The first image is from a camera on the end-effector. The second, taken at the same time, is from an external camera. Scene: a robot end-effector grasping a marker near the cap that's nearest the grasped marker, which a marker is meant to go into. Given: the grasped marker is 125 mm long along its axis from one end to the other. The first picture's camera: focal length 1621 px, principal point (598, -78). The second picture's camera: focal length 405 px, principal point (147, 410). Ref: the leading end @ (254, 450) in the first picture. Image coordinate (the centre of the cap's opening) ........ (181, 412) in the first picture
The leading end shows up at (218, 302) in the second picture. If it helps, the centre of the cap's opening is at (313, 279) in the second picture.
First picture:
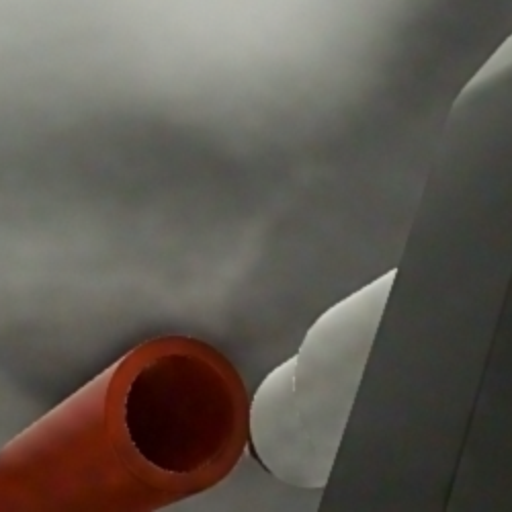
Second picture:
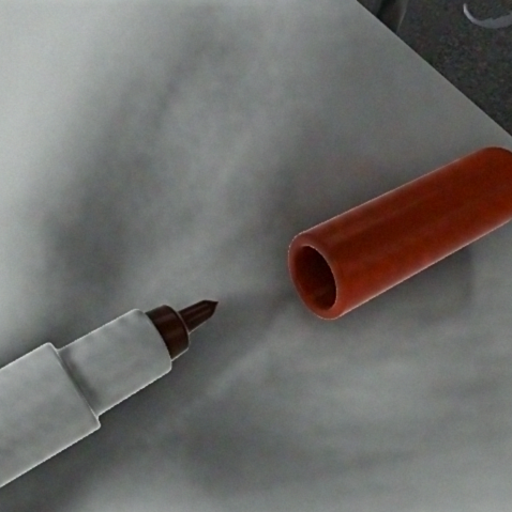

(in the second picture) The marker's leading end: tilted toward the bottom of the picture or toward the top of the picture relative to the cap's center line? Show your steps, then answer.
Leading end at (218, 302)
30 mm back along its center line: (53, 397)
If it were straight, that would be at (51, 388)
The difference has a component of 10.1 px toward the bottom of the picture
At about 6.5 px/mm, that's 10.1 / 6.5 = 1.6 mm
Its tail end leans asin(1.6 / 30) = 3° that way, so its leading end points toward the top of the picture
Final answer: Up
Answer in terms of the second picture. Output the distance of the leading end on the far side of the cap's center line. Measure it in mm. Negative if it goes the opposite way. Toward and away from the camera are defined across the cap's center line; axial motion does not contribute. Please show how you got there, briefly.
The second picture: leading end at (218, 302), cap at (313, 279)
The first picture: leading end at (254, 450), cap at (181, 412)
Let g be the gap along the axis, d the offset away from the second picture's camera, and s the offset downward in the second picture
s ≈ -3.9 mm
In the second picture it looks 13.6 mm out along the axis: 0.89 g + 0.46 d + 0.01 s = 13.6
In the first picture it looks 4.2 mm out along the axis: 0.49 g + 0.82 d - 0.3 s = 4.2
Solving: g = 19.4 mm, d = -7.9 mm
Final answer: -7.9
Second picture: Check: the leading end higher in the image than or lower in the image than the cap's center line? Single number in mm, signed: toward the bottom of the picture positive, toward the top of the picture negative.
-3.9
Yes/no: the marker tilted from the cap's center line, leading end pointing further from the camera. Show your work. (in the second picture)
If it were straight, the marker would be seen about 74° from end-on
It's seen about 68° from end-on
Its tail end leans 74 - 68 = 6° nearer to the camera, so its leading end points further from the camera
Final answer: Yes
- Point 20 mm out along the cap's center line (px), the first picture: (276, 359)
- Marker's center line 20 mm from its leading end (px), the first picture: (345, 404)
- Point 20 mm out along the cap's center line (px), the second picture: (214, 329)
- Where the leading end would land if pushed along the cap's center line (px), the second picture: (326, 246)
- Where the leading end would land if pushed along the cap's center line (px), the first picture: (161, 496)
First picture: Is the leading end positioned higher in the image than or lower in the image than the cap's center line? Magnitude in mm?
Lower, 6.5 mm
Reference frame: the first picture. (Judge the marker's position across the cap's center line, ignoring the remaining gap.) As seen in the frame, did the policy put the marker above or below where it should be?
Below
